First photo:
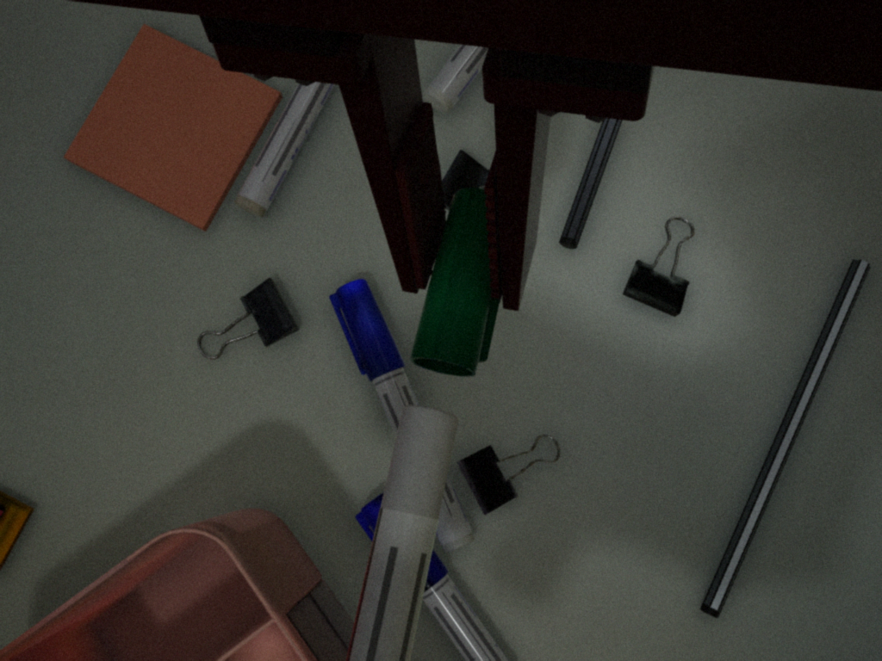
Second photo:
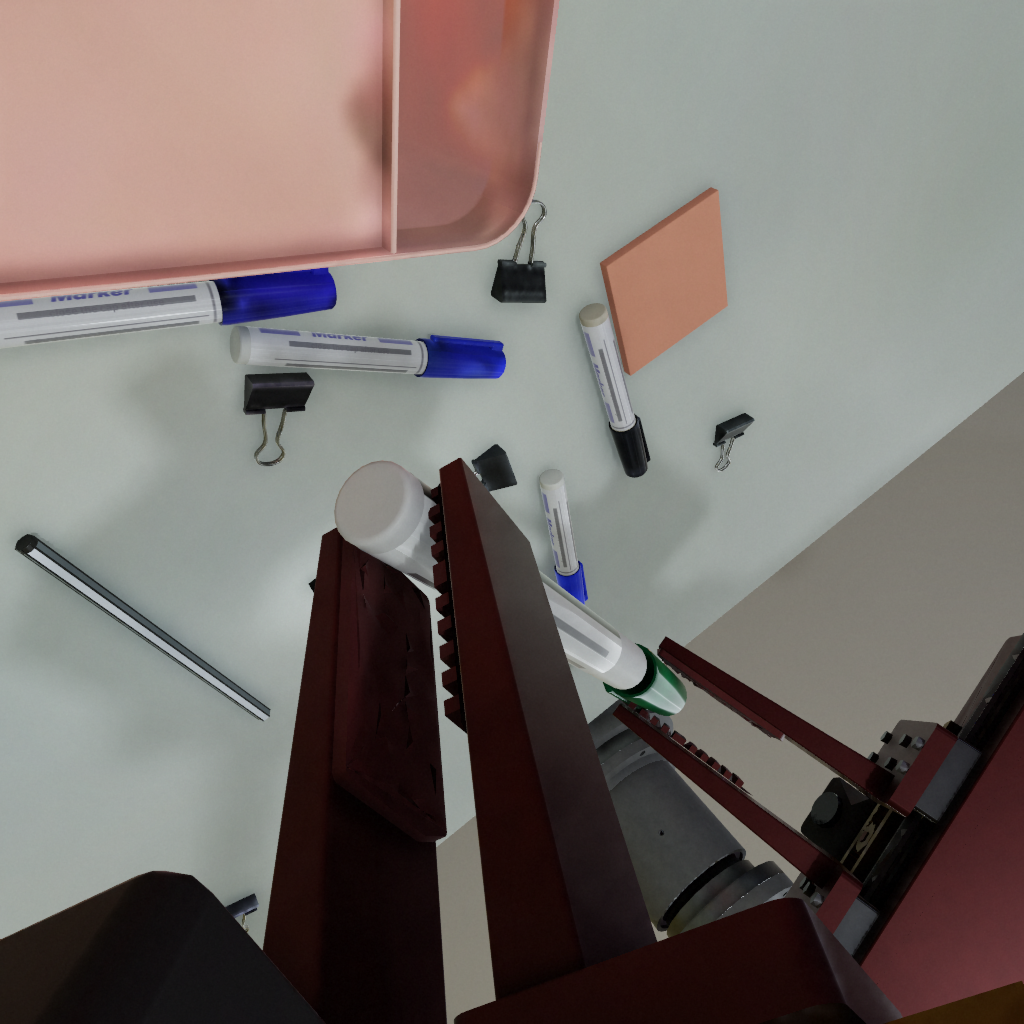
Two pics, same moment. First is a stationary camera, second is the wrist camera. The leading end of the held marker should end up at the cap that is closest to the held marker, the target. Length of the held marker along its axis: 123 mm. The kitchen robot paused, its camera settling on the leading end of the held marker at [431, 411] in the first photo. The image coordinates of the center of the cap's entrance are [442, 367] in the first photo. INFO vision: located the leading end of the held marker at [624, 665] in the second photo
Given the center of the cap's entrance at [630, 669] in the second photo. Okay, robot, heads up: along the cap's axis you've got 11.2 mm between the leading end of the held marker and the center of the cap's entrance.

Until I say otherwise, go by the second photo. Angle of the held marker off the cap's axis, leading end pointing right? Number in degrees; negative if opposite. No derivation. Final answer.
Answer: 0
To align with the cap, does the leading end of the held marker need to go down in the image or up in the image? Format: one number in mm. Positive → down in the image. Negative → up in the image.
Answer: -1
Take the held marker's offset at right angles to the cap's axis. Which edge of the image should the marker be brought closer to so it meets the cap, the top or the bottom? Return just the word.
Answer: top
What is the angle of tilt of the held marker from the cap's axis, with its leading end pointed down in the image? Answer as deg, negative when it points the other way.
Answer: -1
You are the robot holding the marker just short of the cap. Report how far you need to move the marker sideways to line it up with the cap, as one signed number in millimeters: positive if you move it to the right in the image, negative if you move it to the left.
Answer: -2 mm
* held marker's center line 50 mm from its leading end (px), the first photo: [383, 632]
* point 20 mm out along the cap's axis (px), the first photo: [424, 449]
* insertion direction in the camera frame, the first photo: [0.22, -0.95, 0.23]
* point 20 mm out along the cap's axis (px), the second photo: [608, 654]
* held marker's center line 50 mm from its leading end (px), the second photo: [557, 622]
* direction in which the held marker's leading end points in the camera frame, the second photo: [0.42, 0.36, 0.83]
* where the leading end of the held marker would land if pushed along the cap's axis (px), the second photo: [635, 673]
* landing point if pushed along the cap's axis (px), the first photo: [441, 365]
